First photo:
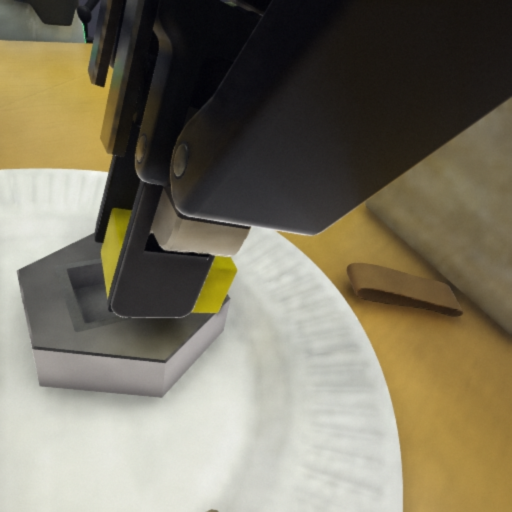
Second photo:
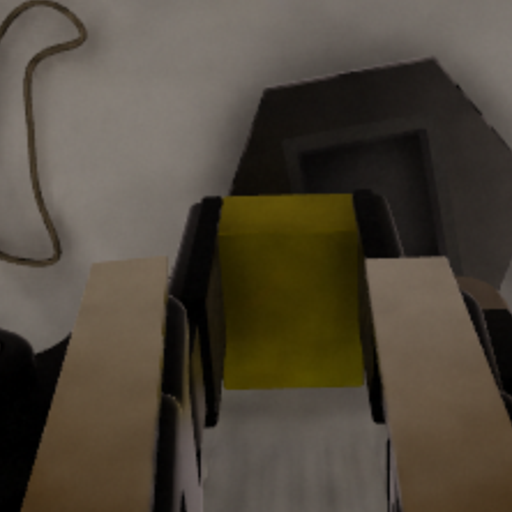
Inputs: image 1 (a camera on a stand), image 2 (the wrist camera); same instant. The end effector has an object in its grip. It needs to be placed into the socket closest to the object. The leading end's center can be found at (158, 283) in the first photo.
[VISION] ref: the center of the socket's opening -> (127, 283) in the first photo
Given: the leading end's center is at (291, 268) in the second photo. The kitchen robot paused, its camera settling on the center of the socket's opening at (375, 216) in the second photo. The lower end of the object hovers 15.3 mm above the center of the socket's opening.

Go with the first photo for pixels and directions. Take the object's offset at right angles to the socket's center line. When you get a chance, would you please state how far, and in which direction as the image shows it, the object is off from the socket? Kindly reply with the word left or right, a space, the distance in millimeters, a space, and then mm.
right 10.0 mm

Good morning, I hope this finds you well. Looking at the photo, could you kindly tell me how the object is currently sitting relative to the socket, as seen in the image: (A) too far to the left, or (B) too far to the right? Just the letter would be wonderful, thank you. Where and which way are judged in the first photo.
B

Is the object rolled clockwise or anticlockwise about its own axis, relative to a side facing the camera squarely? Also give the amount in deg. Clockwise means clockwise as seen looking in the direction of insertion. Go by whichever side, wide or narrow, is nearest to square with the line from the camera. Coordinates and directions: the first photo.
Anticlockwise, 23 deg

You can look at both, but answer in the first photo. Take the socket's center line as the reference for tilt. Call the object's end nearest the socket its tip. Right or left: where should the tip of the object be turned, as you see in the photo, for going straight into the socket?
right

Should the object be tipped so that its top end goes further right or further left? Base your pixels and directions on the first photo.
left

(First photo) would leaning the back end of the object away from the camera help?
no

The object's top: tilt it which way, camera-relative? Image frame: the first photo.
Toward the camera.

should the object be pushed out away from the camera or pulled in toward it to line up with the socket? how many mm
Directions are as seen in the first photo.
pushed out away from the camera, 17.4 mm

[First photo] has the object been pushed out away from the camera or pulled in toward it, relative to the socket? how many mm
pulled in toward the camera, 17.4 mm

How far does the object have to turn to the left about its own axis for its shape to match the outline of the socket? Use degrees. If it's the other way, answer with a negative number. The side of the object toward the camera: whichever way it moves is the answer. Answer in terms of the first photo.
-9

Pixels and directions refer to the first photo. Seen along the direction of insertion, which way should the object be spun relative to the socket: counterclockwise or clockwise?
It should be spun counterclockwise.
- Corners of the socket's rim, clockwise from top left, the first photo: (65, 268), (160, 252), (188, 298), (84, 323)
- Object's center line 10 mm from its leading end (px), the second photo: (291, 293)
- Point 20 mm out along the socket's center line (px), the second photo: (388, 238)
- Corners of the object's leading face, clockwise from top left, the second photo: (221, 195), (356, 192), (355, 335), (230, 338)
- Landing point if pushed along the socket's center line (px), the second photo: (290, 248)
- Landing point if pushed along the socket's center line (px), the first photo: (156, 318)
